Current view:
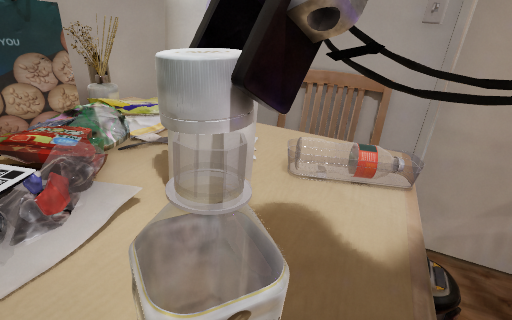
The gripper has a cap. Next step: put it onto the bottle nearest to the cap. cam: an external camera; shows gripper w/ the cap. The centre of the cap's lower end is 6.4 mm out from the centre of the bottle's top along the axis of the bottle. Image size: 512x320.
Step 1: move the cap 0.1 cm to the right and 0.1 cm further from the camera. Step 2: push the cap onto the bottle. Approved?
No. That move goes the wrong way. Swing the cap's upper end 5° to the right, pivoting on its leading end. Move the cap 0.1 cm to the right and 0.1 cm nearer to the camera. Then slide it straight on.
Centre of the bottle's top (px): x=210, y=137
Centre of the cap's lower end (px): x=208, y=118
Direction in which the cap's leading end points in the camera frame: [-0.01, 0.90, 0.43]
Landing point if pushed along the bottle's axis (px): x=207, y=135
